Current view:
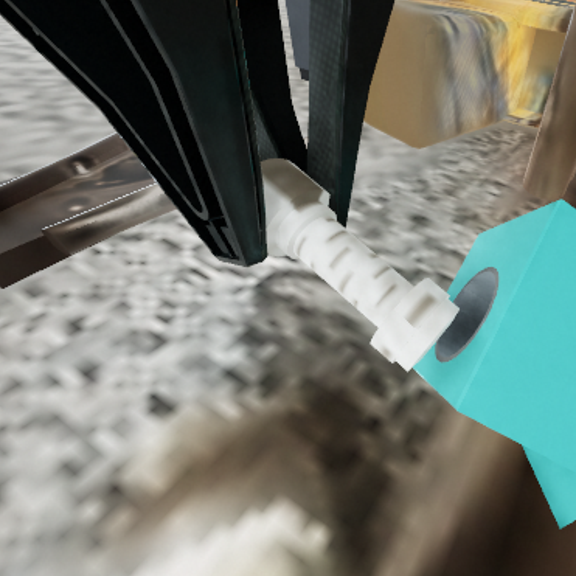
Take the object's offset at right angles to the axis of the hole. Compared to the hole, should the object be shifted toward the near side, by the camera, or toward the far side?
Toward the far side, 6.9 mm.
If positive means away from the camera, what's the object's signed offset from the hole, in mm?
-6.9 mm
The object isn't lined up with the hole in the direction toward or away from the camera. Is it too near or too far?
Too near
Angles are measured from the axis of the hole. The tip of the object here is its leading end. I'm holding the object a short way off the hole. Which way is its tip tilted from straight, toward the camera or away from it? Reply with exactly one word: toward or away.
toward
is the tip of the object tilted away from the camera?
no
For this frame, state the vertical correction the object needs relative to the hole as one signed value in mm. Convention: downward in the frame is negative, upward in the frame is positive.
+8.8 mm
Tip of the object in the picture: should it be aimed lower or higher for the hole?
higher
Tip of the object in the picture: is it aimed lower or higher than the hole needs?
lower
